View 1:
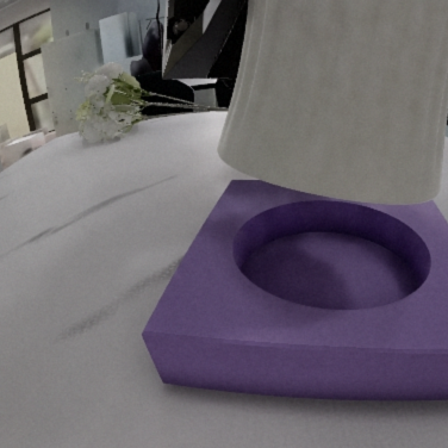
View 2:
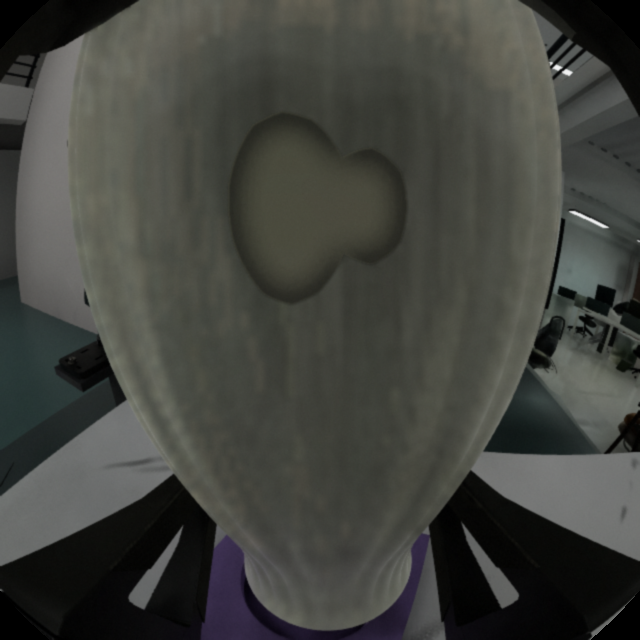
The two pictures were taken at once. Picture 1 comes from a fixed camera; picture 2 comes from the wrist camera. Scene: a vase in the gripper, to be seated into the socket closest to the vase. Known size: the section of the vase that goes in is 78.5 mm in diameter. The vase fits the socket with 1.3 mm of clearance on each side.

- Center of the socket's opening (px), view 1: (333, 241)
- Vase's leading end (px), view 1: (330, 160)
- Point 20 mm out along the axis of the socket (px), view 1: (336, 196)
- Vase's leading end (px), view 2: (327, 556)
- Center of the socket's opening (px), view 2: (313, 579)
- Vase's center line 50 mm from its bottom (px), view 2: (326, 502)
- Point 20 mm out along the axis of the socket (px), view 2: (316, 567)
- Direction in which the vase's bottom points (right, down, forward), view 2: [0.03, 0.95, 0.32]
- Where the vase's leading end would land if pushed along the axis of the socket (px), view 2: (320, 578)
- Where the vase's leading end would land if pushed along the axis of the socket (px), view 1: (324, 243)
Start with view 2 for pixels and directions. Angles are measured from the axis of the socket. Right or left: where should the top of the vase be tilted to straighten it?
right
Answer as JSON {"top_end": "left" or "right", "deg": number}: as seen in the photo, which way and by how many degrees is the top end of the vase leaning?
{"top_end": "left", "deg": 7}
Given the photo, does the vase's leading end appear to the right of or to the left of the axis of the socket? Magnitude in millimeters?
Right, 3.7 mm
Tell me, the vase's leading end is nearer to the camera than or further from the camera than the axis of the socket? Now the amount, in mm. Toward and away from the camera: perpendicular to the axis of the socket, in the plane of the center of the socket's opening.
Further, 1.3 mm
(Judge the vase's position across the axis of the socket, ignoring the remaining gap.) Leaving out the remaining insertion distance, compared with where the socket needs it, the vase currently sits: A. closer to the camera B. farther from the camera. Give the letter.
B
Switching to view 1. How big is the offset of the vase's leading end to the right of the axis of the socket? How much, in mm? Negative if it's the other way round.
-3.3
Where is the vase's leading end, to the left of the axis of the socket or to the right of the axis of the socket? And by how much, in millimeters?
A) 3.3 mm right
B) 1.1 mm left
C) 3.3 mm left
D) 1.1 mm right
C
